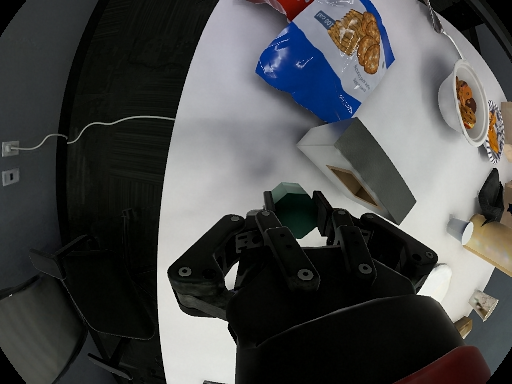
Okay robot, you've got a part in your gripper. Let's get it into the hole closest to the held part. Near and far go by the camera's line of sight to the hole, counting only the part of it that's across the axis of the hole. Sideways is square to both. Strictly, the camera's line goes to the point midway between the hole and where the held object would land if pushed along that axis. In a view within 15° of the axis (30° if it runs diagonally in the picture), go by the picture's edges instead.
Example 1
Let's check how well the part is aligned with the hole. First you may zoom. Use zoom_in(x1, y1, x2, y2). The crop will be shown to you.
zoom_in(260, 100, 450, 290)
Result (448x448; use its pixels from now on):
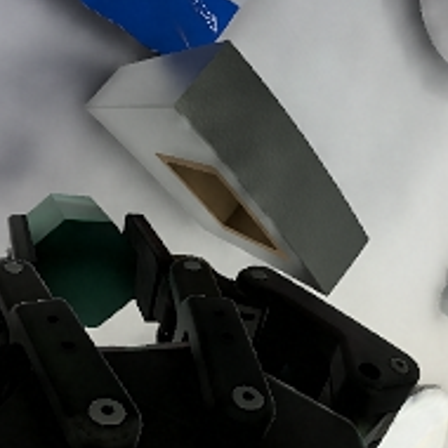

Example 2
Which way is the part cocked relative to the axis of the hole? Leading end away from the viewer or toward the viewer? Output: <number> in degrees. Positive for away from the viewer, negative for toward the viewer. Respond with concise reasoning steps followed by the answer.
If it were straight, the part would be seen about 88° from end-on
It's seen about 89° from end-on
Its back end leans 89 - 88 = 1° away from the viewer, so its leading end points toward the viewer
Final answer: -1

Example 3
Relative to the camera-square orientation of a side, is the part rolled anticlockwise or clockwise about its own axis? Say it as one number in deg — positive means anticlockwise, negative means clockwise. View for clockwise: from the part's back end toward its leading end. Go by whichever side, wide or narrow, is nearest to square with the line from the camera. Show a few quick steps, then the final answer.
Across its leading end, its midline runs from x=97, y=204 to x=128, y=241
Square to the camera, that would run from x=96, y=203 to x=129, y=243
So it's rolled about 21° clockwise
Final answer: -21

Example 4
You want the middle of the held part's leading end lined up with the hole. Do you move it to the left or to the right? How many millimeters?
25.3 mm right

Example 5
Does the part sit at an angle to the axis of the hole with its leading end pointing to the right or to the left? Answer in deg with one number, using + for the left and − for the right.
-8

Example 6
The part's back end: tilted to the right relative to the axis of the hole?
No

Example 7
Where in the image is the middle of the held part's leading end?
x=113, y=223

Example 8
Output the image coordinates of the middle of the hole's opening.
x=220, y=203

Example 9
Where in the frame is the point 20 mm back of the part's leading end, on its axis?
x=70, y=259

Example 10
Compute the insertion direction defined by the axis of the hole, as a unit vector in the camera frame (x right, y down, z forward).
[0.66, -0.74, -0.12]

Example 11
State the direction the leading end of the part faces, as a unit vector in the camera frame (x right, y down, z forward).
[0.75, -0.64, -0.17]

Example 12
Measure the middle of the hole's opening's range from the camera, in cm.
20.0 cm

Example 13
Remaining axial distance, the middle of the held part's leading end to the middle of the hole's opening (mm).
36.0 mm
